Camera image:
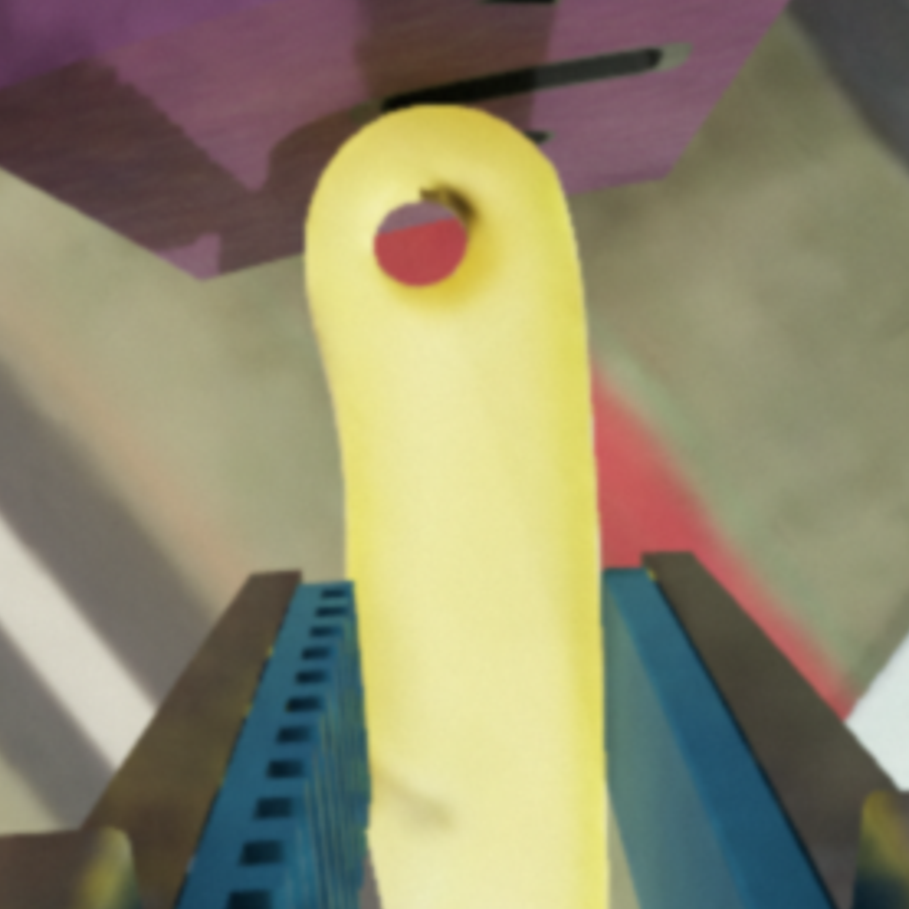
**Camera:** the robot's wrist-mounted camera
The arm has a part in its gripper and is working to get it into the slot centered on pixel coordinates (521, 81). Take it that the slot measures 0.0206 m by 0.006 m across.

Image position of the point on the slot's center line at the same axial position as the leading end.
(526, 99)
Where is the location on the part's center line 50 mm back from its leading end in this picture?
(491, 796)
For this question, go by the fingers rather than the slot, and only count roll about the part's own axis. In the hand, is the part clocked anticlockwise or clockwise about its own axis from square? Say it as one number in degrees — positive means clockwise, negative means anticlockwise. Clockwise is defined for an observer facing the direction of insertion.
-1
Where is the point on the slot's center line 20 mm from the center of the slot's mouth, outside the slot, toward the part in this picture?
(585, 339)
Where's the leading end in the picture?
(426, 108)
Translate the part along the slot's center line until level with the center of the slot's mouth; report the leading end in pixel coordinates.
(422, 89)
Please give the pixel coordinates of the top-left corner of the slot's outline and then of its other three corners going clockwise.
(377, 99), (666, 46), (655, 70), (384, 121)
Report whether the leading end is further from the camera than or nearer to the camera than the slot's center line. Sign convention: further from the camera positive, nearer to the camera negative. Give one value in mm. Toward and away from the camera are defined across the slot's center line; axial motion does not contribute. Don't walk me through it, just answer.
-3.4
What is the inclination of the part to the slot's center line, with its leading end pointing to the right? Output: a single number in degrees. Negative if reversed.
8
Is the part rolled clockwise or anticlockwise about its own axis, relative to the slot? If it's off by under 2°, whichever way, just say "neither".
neither
